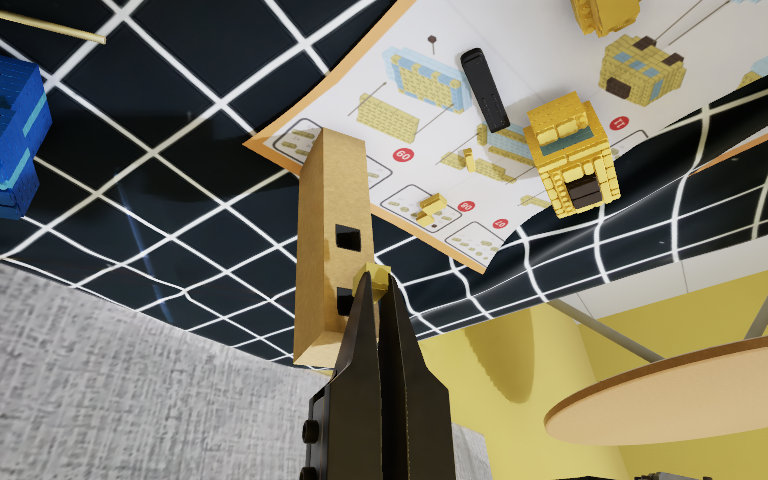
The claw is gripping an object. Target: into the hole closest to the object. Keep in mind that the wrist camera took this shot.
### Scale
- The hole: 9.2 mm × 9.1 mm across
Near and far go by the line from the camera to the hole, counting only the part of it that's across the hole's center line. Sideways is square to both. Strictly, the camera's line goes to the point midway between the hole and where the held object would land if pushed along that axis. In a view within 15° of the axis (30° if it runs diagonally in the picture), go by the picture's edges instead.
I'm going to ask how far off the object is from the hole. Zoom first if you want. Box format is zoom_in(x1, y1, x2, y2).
zoom_in(310, 230, 410, 330)
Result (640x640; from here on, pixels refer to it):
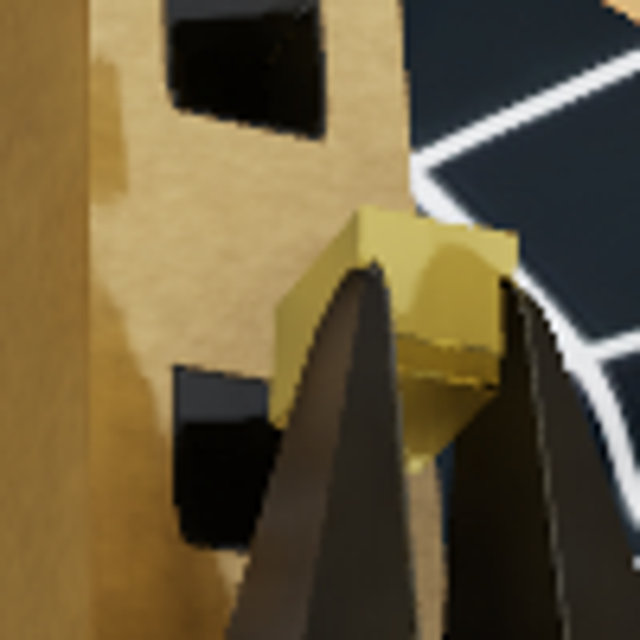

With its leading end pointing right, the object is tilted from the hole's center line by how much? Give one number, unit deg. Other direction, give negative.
0

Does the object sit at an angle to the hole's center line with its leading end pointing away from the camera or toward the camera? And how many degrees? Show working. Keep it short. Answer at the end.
If it were straight, the object would be seen about 39° from end-on
It's seen about 32° from end-on
Its tail end leans 39 - 32 = 7° toward the camera, so its leading end points away from the camera
Final answer: Away, 7°

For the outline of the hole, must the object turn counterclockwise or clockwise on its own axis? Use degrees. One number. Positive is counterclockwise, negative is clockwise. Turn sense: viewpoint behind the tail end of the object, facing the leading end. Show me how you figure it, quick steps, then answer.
Across its leading end, its midline runs from (271, 380) to (420, 405)
Matched to the hole, that would run from (271, 383) to (420, 403)
So it's rolled about 2° clockwise
Final answer: 2

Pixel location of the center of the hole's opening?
(263, 466)

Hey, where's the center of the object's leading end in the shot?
(346, 393)

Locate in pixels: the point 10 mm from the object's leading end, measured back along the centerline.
(425, 309)

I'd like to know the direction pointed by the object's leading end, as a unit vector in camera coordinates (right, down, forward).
[-0.40, 0.47, 0.79]

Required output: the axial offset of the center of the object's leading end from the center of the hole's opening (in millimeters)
8.5 mm

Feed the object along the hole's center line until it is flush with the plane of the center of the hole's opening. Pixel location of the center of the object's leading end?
(273, 470)
